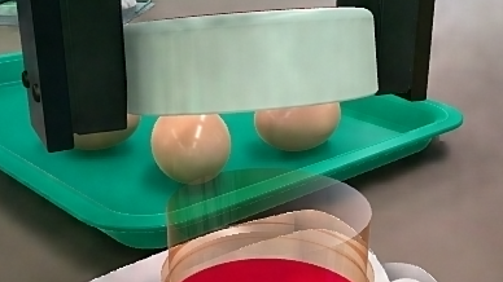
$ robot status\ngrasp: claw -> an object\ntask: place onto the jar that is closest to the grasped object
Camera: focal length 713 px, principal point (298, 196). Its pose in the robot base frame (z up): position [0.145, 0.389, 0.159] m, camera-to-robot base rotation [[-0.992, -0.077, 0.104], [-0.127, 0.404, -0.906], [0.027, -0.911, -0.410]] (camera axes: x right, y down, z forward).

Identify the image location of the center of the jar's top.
(269, 205)
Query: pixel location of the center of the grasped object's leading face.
(251, 100)
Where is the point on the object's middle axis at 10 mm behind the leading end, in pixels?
(247, 54)
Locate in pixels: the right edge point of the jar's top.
(371, 205)
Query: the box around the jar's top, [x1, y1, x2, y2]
[165, 166, 371, 255]
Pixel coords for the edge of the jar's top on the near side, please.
(270, 255)
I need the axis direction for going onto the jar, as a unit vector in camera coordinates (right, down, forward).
[-0.03, 0.91, 0.41]
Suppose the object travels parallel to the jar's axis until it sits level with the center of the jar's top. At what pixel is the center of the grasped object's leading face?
(251, 202)
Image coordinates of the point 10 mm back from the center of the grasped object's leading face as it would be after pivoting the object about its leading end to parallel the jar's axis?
(251, 55)
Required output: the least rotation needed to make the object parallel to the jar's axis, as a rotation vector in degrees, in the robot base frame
[-11, -7, 0]
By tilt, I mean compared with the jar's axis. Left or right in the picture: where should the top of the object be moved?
Right
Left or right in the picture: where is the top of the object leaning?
Left
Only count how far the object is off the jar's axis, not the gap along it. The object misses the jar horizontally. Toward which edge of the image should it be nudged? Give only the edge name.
right
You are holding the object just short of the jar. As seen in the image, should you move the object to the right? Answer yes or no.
Yes
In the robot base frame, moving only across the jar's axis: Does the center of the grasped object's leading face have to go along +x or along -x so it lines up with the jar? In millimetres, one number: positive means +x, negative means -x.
-4.3
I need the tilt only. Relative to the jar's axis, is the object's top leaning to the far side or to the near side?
far side
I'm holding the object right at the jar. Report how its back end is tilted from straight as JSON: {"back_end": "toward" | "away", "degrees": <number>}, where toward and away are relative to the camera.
{"back_end": "away", "degrees": 12}
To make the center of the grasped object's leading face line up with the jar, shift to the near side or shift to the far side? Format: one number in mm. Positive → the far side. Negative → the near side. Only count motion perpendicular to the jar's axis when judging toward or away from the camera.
-1.6
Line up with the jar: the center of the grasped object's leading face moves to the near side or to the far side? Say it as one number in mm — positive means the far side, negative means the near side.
-1.6
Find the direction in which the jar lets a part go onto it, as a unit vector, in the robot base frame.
[0.00, 0.00, -1.00]
